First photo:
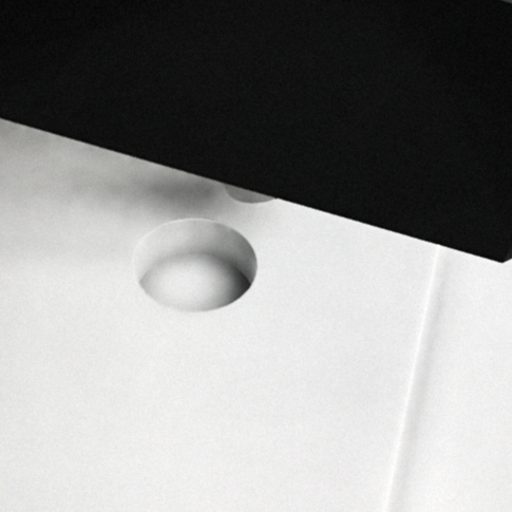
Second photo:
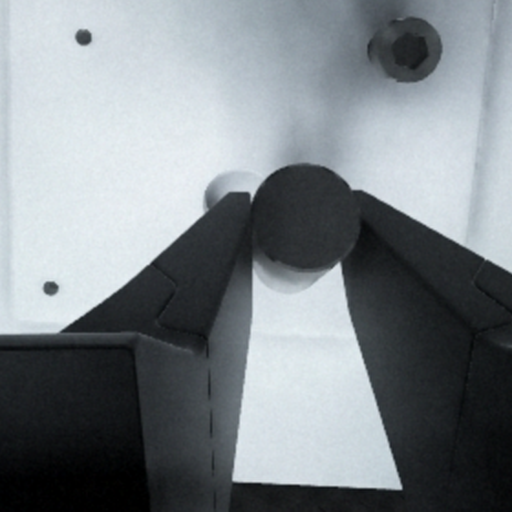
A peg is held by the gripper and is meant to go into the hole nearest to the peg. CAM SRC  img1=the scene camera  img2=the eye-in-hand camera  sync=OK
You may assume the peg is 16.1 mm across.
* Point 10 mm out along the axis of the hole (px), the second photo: x=239, y=215
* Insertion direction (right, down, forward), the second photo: [0.01, -0.16, 0.99]
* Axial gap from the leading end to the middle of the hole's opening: 11 mm
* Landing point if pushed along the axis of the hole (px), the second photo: x=284, y=241

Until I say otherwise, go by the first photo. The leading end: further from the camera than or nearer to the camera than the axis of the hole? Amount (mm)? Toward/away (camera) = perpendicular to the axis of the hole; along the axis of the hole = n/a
Further, 9 mm

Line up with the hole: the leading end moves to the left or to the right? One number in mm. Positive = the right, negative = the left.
-11

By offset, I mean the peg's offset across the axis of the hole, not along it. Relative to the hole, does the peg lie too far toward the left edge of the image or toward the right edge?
It lies too far toward the right edge.
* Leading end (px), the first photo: x=276, y=161

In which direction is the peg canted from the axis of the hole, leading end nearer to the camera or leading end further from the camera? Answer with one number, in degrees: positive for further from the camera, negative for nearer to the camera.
-3

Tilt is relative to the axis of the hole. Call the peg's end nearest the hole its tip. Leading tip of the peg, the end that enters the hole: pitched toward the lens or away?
Toward the lens
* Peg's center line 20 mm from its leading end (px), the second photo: x=293, y=244
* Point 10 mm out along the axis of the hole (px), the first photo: x=195, y=213
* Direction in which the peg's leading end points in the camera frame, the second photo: [0.03, 0.30, 0.95]
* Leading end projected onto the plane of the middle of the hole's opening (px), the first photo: x=272, y=216
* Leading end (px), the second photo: x=287, y=257
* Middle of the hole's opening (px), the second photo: x=239, y=203
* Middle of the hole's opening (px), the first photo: x=194, y=263

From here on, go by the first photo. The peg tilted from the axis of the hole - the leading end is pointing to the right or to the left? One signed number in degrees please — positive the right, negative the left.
26

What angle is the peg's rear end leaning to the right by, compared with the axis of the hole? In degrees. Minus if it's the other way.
-26
